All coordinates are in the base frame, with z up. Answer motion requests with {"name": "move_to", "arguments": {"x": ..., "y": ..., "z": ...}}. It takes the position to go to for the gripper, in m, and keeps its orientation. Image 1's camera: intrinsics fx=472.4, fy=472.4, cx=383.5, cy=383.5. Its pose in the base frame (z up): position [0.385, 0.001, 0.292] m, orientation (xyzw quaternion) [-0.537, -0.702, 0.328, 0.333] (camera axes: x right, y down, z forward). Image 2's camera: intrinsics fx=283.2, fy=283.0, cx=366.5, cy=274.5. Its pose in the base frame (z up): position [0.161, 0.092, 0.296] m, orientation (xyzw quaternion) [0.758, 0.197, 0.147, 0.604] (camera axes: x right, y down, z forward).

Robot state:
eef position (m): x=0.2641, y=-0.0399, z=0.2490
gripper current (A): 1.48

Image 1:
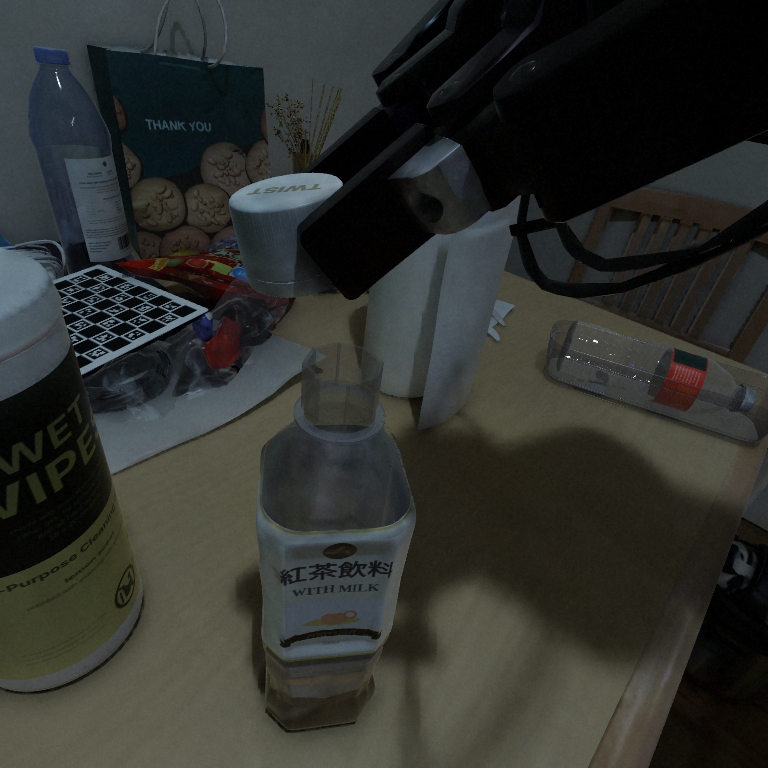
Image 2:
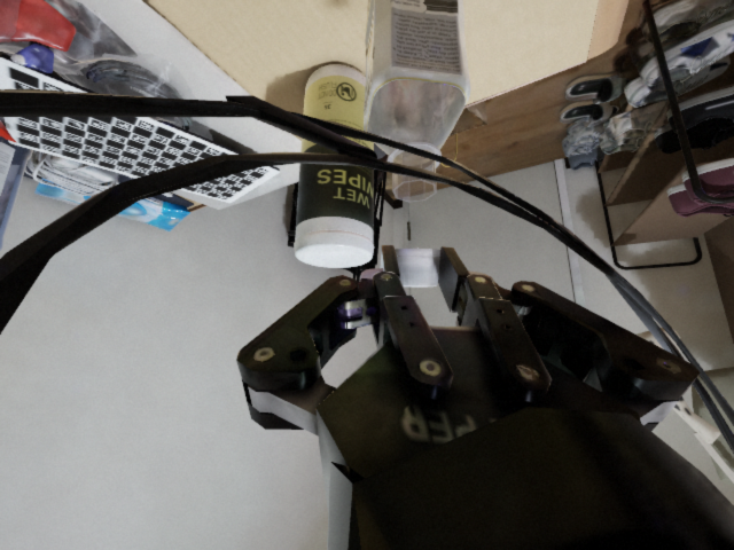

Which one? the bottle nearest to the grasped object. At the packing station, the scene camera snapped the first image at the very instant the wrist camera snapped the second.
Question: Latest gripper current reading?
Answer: 1.48 A

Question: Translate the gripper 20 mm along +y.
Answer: {"name": "move_to", "arguments": {"x": 0.2641, "y": -0.0199, "z": 0.2490}}
